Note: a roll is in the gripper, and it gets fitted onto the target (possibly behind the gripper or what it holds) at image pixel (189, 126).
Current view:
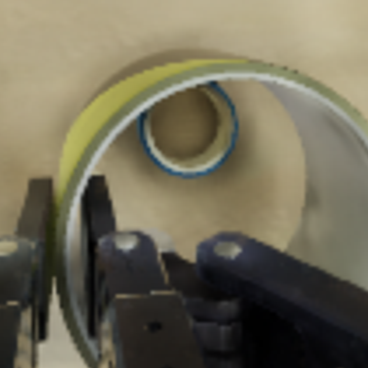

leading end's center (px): (191, 179)

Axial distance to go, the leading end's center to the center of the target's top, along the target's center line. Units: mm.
Hard to tell from nearly end-on: roughly 4 to 25 mm. A look from the side would settle it.
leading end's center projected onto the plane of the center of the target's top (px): (186, 174)

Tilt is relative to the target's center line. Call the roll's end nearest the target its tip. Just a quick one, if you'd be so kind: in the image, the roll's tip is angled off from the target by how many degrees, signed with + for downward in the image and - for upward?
-4°

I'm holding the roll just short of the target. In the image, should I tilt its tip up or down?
Down

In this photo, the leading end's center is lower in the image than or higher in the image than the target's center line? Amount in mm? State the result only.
16.0 mm lower

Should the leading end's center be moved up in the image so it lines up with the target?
yes
